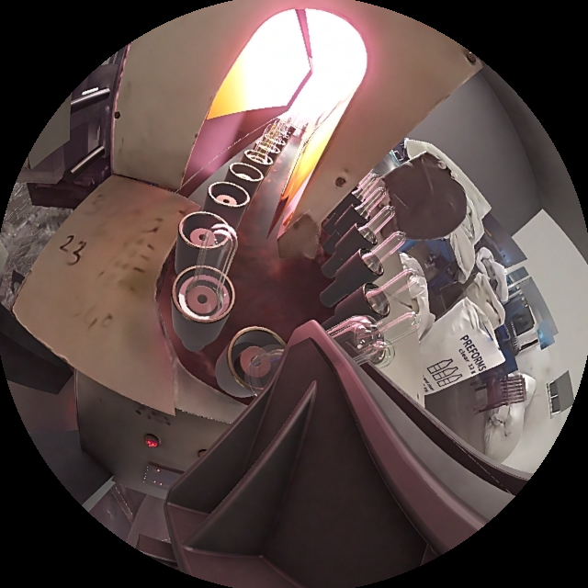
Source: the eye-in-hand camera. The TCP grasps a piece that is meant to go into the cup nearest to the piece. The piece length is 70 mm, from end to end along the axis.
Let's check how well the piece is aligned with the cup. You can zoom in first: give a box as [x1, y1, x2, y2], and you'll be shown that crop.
[190, 260, 460, 530]
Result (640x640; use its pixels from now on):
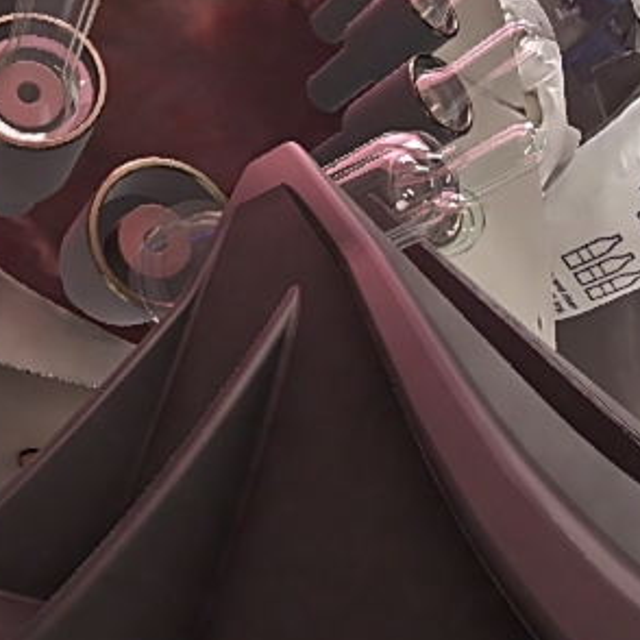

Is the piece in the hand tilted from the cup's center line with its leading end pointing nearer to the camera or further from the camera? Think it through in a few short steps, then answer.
If it were straight, the piece would be seen about 23° from end-on
It's seen about 32° from end-on
Its rear end leans 32 - 23 = 9° further from the camera, so its leading end points nearer to the camera
So: nearer

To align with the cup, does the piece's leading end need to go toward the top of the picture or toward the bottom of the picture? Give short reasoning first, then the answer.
Leading end at [180, 285], cup at [168, 232]
Gap along the axis ≈ 4.2 mm
Pushed straight in, it lands at [173, 288]
Its miss has a component of 51.4 px toward the bottom of the picture
Scale that way ≈ 4.28 px/mm
Offset = 51.4 / 4.28 = 12.0 mm
So: up

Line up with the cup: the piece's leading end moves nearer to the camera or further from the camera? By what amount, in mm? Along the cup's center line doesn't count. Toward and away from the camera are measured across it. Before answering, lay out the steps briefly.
Leading end at [180, 285], cup at [168, 232]
Gap along the axis ≈ 4.2 mm
Pushed straight in, it lands at [173, 288]
Its miss has a component of 22.2 px nearer to the camera
Scale that way ≈ 3.91 px/mm
Offset = 22.2 / 3.91 = 5.7 mm
So: 5.7 mm further

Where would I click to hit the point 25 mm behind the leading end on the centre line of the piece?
[248, 258]

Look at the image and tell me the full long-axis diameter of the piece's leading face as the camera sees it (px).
112

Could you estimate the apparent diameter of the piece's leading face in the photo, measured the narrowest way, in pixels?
95

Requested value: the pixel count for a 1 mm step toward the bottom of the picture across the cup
4.2

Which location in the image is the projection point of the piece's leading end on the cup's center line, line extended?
[174, 228]
